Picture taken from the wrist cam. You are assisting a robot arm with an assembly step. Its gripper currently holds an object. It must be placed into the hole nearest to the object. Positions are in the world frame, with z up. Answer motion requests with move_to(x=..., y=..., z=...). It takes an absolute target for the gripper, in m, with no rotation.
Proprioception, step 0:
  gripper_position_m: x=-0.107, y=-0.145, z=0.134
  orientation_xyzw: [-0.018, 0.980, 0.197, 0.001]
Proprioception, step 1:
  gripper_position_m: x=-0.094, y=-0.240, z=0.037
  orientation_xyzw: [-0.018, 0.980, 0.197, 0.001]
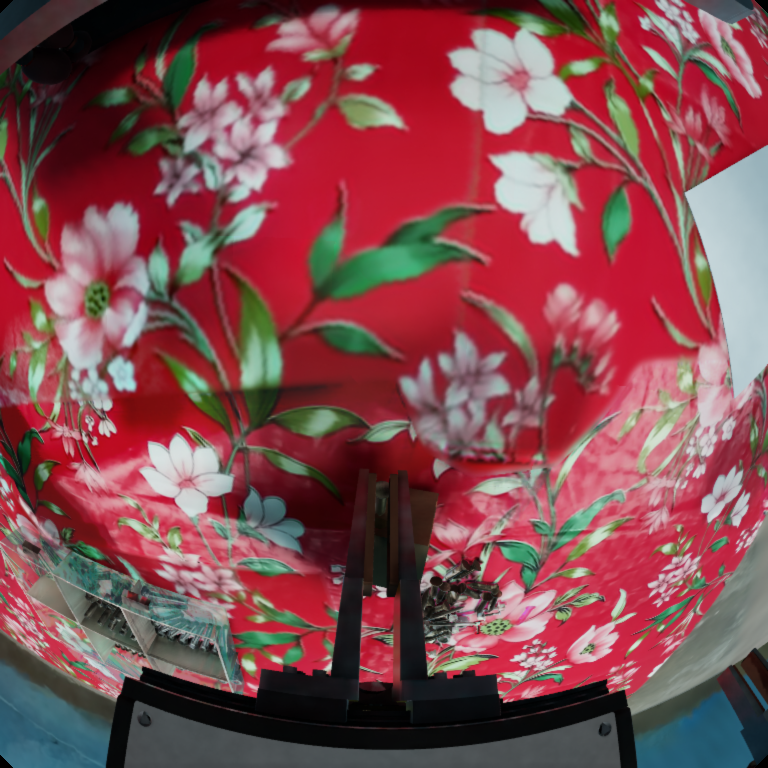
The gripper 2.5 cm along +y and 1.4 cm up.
move_to(x=-0.094, y=-0.215, z=0.051)
